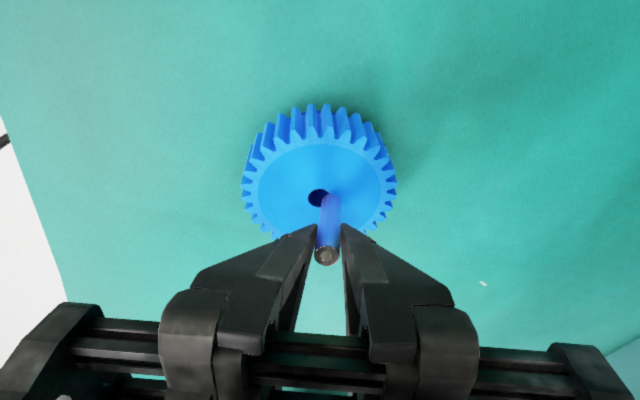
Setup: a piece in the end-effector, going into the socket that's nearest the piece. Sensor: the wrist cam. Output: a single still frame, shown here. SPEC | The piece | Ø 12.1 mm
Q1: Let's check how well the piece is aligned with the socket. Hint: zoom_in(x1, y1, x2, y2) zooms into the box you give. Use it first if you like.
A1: zoom_in(270, 180, 380, 290)
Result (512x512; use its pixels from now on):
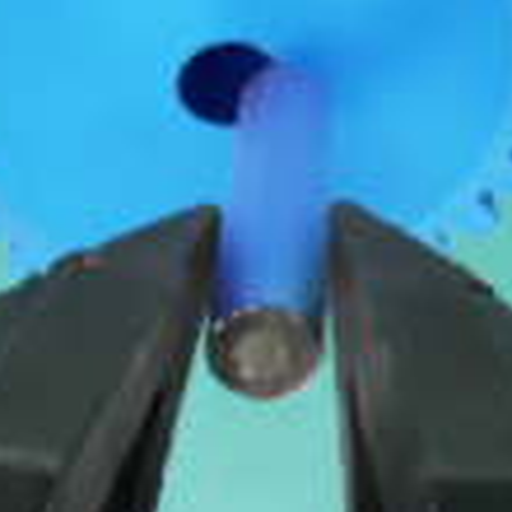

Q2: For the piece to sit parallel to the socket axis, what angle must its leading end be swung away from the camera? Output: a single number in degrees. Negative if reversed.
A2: -12

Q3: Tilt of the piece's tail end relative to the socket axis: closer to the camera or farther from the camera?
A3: closer

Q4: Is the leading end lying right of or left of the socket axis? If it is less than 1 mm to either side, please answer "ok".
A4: right

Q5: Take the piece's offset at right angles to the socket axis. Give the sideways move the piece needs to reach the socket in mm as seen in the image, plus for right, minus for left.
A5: -7.2 mm

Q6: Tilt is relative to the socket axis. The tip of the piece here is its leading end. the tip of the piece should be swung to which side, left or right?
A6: left

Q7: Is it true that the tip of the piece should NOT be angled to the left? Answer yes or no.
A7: no
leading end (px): (286, 103)
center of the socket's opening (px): (231, 85)
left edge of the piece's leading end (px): (241, 104)
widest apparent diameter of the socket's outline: 104 px
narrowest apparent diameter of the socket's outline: 80 px
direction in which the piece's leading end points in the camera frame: [0.08, -0.47, 0.88]
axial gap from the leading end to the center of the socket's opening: 4.1 mm
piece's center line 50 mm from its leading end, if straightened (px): (316, 404)
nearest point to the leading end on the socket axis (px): (232, 105)
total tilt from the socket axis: 13°
